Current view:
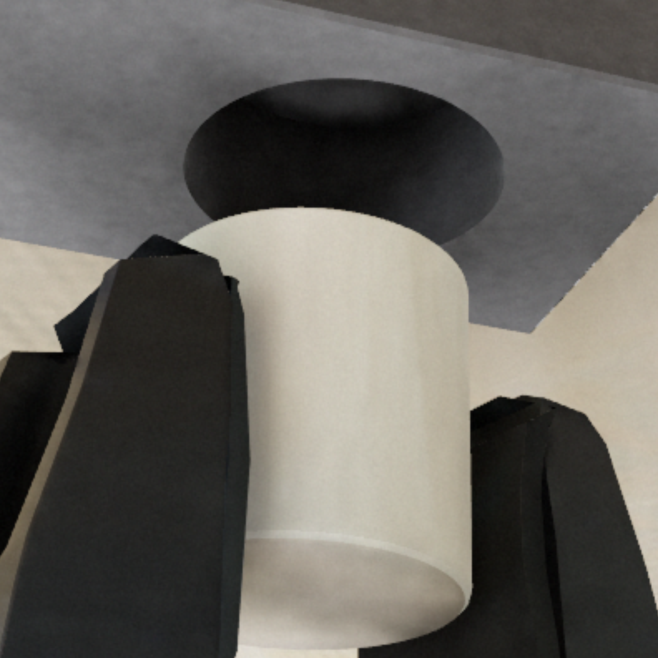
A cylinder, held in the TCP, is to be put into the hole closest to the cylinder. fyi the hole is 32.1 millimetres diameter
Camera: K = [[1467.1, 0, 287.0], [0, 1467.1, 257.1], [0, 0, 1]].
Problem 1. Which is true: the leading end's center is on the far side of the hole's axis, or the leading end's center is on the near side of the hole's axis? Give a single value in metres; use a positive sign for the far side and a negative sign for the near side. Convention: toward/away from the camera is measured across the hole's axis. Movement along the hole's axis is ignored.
-0.0016
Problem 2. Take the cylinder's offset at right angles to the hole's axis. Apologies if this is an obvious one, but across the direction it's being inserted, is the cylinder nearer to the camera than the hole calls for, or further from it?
nearer
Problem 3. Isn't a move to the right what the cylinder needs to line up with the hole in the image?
Yes
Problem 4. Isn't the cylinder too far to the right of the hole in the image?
No
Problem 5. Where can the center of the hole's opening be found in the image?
(343, 178)
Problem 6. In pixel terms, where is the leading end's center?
(311, 291)
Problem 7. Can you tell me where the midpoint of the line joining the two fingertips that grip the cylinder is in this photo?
(309, 368)
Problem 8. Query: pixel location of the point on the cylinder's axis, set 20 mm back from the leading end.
(301, 489)
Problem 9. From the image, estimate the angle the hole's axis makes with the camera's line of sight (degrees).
56°
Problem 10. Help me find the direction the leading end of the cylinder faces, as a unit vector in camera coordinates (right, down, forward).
[0.05, -0.85, 0.52]
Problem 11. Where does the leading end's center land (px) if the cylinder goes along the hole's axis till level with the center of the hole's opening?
(317, 168)
